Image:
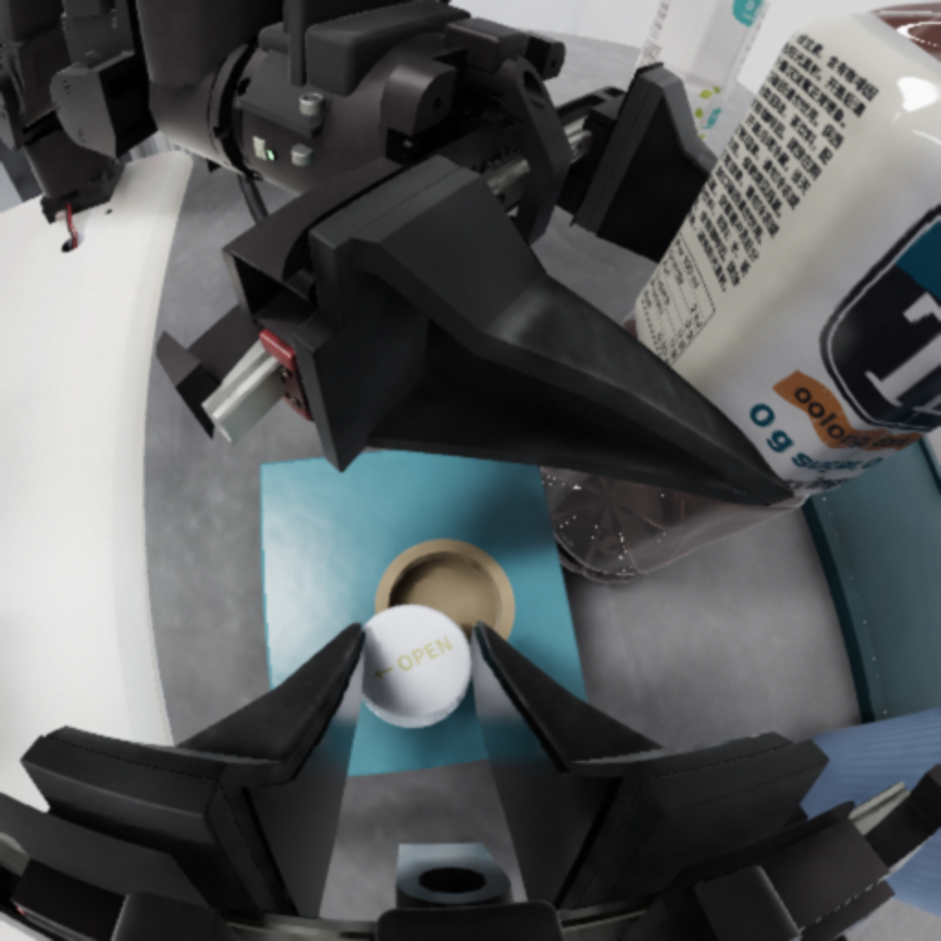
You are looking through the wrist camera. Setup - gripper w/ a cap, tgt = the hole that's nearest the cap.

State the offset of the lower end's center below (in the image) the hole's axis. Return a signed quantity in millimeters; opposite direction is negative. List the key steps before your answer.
Lower end at [411, 674], hole at [445, 606]
Gap along the axis ≈ 7.8 mm
Pushed straight in, it lands at [411, 674]
Its miss has a component of 68.8 px down in the image
Scale that way ≈ 3.4 px/mm
Offset = 68.8 / 3.4 = 20.2 mm
Final answer: 20.2

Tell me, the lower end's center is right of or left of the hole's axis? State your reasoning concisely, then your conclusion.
Lower end at [411, 674], hole at [445, 606]
Gap along the axis ≈ 7.8 mm
Pushed straight in, it lands at [411, 674]
Its miss has a component of 32.8 px left
Scale that way ≈ 3.47 px/mm
Offset = 32.8 / 3.47 = 9.5 mm
Final answer: left

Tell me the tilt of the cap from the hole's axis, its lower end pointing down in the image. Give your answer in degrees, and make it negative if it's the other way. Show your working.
Lower end at [411, 674]
10 mm back along its center line: [412, 664]
If it were straight, that would be at [411, 674]
The difference has a component of 11.0 px up in the image
At about 3.9 px/mm, that's 11.0 / 3.9 = 2.8 mm
Its rear end leans asin(2.8 / 10) = 16° that way, so its lower end points down in the image
Final answer: 16

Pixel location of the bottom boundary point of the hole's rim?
[445, 662]

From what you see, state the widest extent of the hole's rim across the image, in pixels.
114 px

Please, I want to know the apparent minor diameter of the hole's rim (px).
110 px

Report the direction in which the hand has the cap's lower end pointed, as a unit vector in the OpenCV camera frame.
[-0.12, 0.64, 0.76]
